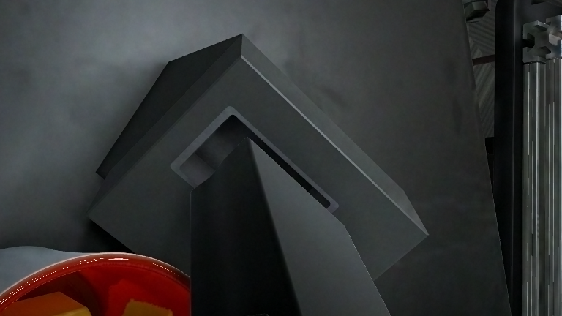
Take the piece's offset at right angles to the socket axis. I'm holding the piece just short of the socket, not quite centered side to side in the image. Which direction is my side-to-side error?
Rightward.
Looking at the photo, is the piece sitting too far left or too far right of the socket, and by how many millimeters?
Too far right, 4.5 mm
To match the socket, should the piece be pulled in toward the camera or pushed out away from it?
Pulled in
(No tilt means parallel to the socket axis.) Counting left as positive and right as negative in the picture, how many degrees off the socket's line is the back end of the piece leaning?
-5°
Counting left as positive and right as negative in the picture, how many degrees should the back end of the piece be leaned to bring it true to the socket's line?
5°
